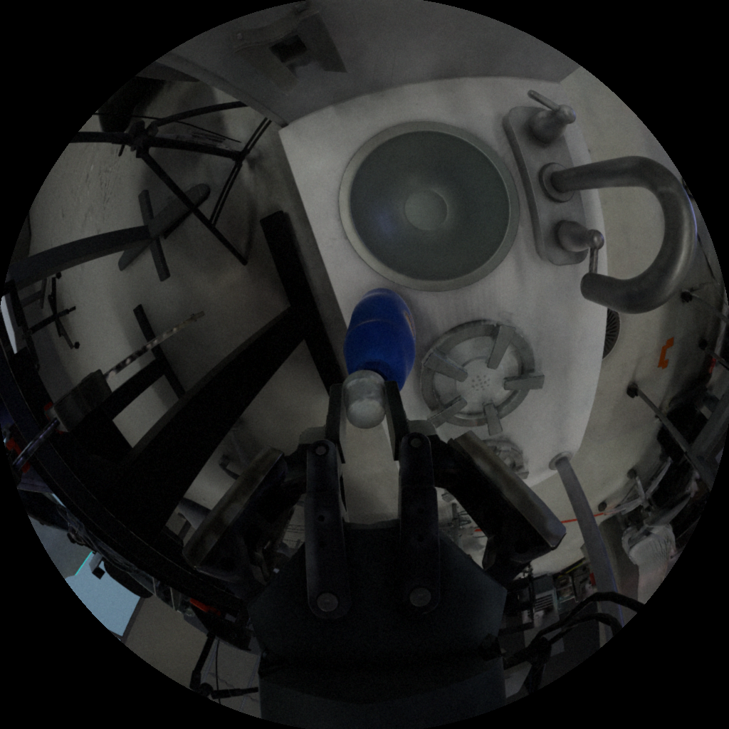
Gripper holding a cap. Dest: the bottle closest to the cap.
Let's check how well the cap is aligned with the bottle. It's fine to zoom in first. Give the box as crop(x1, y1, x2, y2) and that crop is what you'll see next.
crop(310, 320, 410, 420)
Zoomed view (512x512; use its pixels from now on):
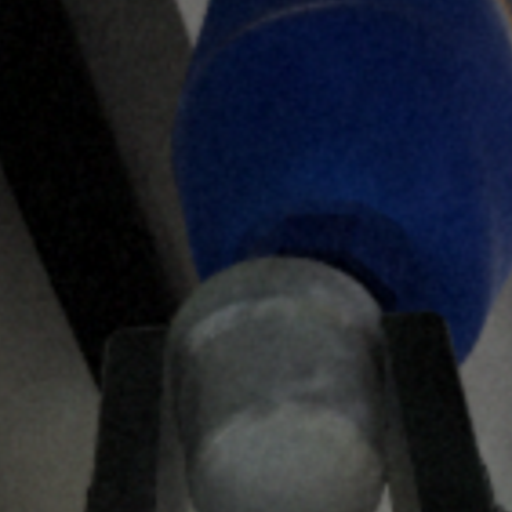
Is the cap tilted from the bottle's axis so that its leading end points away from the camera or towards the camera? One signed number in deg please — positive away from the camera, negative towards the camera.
+4
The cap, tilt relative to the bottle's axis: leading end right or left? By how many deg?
Left, 11 degrees
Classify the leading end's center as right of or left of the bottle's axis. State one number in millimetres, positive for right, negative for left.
-3
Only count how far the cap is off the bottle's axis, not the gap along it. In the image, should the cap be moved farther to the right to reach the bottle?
Yes
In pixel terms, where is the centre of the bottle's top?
[315, 318]
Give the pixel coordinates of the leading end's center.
[278, 352]
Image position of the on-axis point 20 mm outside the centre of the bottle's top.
[291, 424]
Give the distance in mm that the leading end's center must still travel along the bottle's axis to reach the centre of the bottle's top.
8 mm
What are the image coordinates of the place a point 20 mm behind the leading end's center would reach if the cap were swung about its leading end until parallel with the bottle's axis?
[247, 468]
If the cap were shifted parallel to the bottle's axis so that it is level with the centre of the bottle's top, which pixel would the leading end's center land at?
[288, 312]
